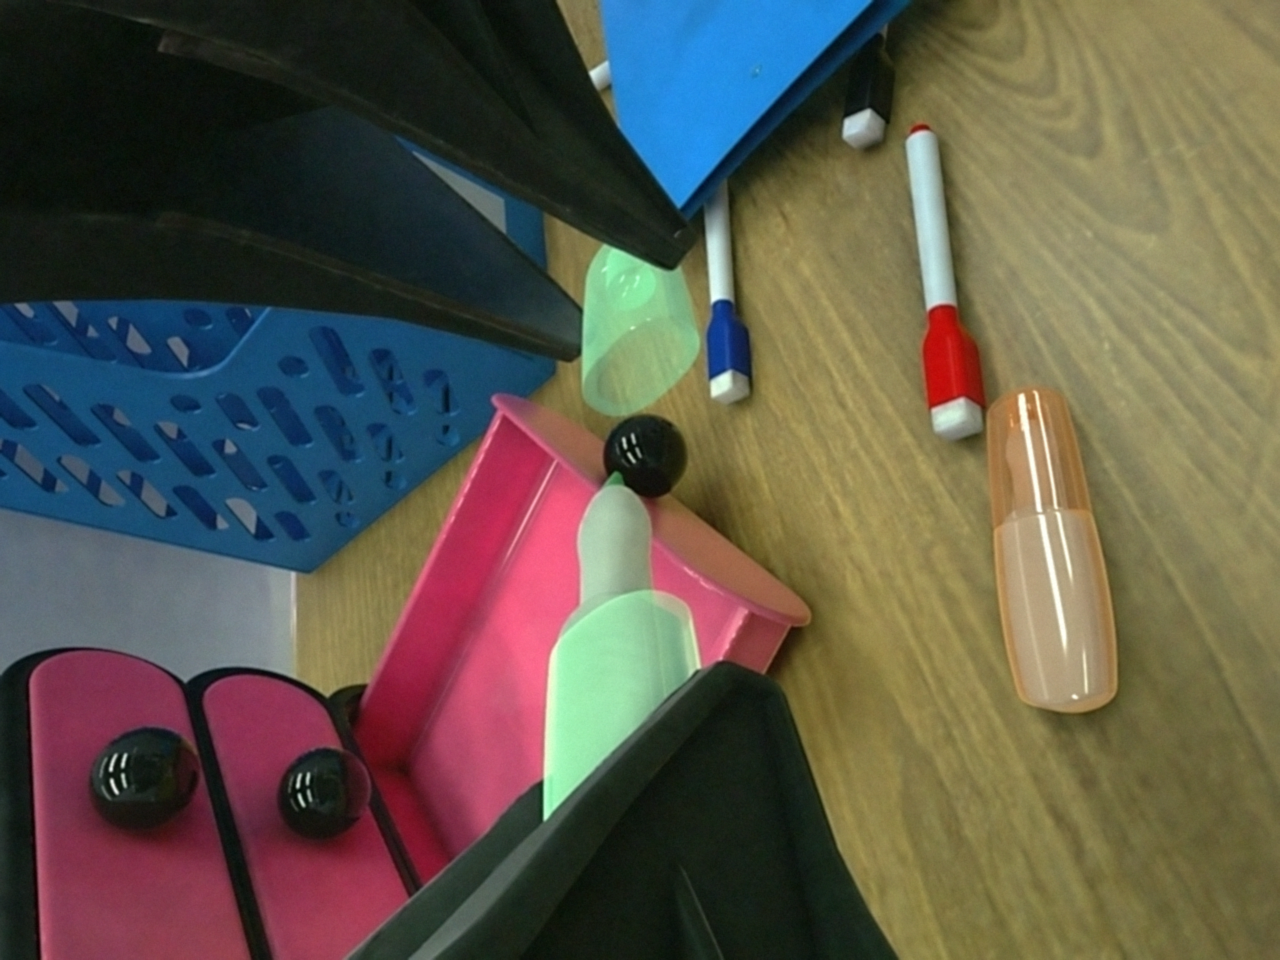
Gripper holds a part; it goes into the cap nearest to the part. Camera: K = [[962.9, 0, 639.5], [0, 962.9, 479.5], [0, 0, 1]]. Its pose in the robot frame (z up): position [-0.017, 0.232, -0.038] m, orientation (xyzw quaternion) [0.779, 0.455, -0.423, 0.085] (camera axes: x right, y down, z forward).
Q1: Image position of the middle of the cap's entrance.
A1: (640,368)
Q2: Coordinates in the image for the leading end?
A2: (611,478)
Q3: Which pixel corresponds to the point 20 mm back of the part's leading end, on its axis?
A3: (615,567)
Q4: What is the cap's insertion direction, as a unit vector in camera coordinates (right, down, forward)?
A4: [-0.07, -0.71, 0.70]
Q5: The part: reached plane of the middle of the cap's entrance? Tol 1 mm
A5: No
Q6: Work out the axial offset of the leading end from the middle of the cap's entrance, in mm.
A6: 17.6
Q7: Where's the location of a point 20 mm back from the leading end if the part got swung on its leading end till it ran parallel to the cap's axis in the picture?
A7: (617,568)
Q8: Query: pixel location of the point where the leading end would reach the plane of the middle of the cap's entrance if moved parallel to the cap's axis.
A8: (606,410)
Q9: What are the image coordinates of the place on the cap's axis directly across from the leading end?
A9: (648,435)
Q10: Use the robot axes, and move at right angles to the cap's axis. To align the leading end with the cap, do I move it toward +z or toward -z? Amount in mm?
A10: 1.2 mm +z
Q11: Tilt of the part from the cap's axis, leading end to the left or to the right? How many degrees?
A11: 1° right
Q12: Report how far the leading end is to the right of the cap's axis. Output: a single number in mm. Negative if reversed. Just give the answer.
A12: -6.9
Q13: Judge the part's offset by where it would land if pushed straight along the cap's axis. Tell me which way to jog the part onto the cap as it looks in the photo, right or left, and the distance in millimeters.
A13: Right, 6.9 millimeters
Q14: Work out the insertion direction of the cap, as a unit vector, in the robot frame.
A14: [-0.98, 0.00, -0.20]
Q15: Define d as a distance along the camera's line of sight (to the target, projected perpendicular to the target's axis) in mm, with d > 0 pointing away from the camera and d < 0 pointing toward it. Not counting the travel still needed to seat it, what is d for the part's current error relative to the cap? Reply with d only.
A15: 9.1
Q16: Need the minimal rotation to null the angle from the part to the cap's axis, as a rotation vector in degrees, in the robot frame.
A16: [0, 1, 0]
